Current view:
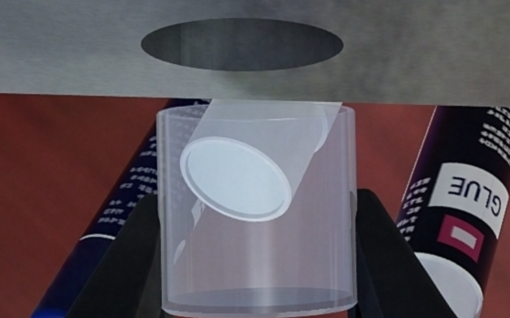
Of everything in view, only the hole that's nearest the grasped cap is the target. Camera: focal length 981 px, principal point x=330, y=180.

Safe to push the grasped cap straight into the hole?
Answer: No. Swing the grasped cap's back end 6 degrees nearer to the camera, pivoting on its leading end. Move the grasped cap 2 mm to the left. Then slide it straight in.
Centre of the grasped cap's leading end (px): x=256, y=111
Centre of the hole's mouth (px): x=243, y=47
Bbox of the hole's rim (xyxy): [140, 18, 343, 71]
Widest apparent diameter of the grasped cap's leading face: 199 px
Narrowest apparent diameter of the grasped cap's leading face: 17 px
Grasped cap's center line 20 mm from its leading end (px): x=259, y=269
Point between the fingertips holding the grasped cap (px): x=259, y=220
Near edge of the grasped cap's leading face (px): x=257, y=102
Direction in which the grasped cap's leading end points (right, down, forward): [-0.02, -1.00, 0.01]
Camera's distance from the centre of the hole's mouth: 12.7 cm
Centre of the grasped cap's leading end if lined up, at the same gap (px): x=243, y=112
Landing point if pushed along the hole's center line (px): x=255, y=47
